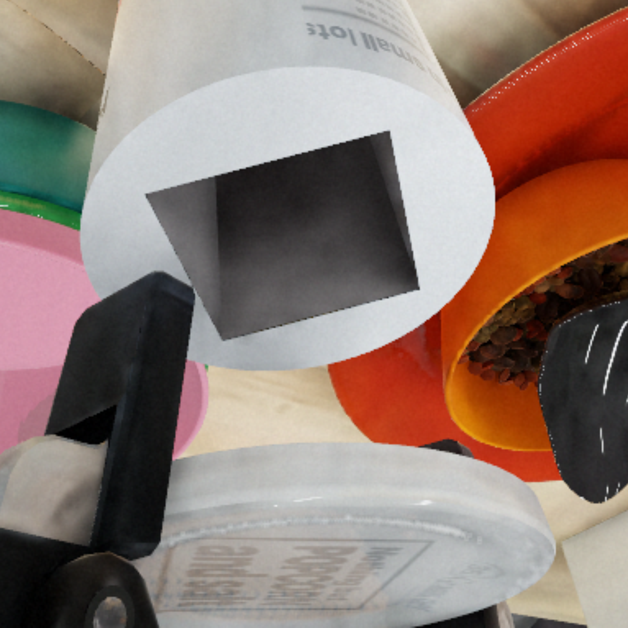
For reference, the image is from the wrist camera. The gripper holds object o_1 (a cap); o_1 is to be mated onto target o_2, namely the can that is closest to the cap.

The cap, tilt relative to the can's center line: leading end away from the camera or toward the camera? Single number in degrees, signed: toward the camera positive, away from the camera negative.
7
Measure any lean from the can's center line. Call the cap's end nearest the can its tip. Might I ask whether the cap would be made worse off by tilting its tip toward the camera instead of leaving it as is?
Yes
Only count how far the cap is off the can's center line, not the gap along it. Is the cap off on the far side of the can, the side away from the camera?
Yes
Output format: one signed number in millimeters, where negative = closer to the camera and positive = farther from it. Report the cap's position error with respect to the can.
26.9
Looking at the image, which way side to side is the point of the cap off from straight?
Right
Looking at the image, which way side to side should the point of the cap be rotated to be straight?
Left
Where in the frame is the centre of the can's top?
[297, 246]
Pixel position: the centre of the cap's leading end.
[303, 539]
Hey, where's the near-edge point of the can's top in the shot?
[276, 65]
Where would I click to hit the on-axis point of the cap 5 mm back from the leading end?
[303, 573]
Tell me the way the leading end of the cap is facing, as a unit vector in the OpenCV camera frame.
[-0.06, -0.74, 0.66]
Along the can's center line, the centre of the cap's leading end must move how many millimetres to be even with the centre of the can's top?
40.4 mm
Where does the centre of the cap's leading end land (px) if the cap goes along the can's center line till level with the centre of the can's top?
[279, 343]
